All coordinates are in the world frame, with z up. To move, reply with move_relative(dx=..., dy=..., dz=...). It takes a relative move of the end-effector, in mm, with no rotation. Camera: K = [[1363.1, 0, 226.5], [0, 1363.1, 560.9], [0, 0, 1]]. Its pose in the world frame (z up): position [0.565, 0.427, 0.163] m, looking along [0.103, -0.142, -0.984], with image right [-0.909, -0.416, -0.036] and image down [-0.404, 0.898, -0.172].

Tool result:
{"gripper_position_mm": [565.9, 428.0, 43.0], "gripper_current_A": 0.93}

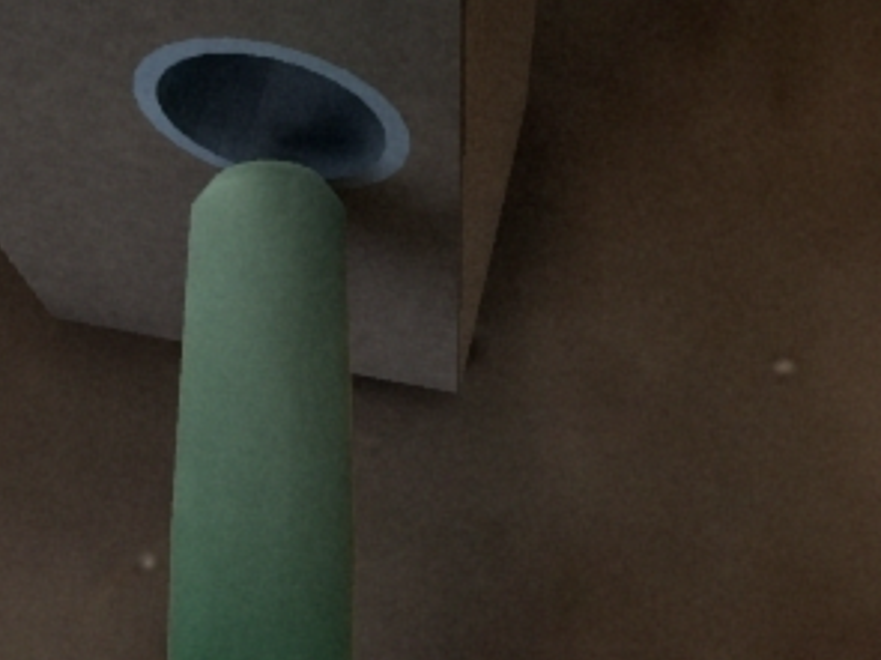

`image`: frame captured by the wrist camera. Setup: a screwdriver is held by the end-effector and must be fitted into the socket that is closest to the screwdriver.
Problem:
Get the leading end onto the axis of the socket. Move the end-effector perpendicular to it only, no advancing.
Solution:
move_relative(dx=0.0, dy=0.0, dz=8.8)
